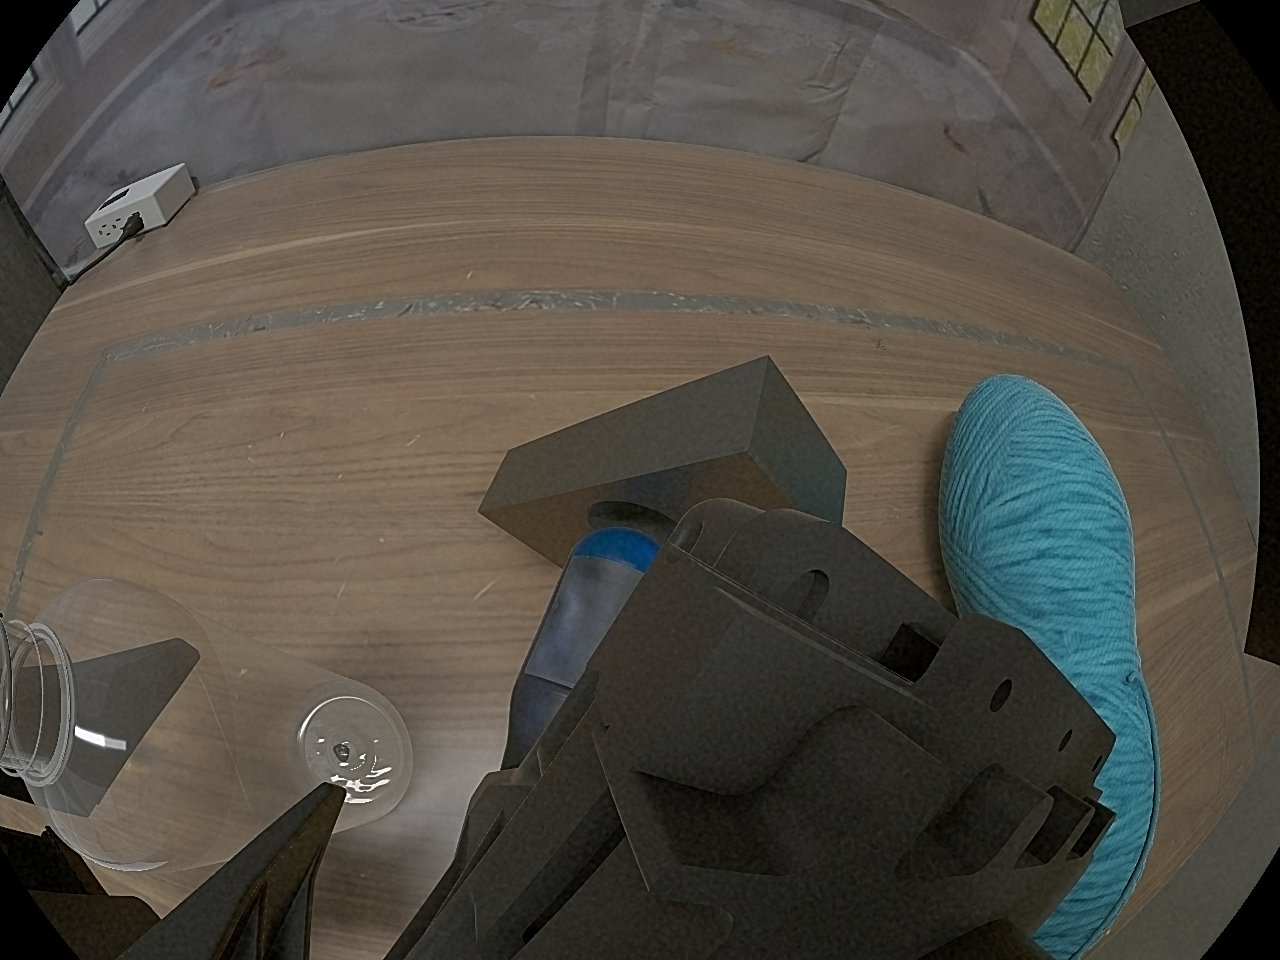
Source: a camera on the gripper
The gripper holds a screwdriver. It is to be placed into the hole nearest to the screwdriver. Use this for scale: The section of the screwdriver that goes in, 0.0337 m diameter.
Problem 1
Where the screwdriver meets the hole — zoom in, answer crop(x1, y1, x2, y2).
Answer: crop(530, 440, 760, 670)
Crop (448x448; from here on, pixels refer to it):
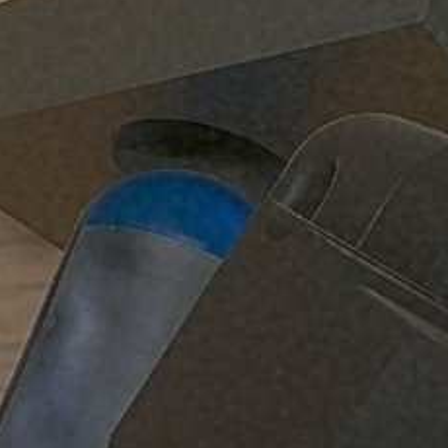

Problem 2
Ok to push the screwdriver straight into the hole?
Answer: Yes. It's lined up and straight, so slide it straight in.
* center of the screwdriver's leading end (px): [205, 189]
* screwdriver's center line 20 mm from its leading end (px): [164, 301]
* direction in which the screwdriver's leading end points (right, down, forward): [0.31, -0.81, 0.50]
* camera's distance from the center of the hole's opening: 16.0 cm
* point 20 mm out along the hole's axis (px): [172, 289]
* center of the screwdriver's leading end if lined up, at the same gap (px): [206, 188]
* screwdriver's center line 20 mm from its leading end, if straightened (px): [167, 302]
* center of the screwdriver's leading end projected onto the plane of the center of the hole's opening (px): [209, 177]
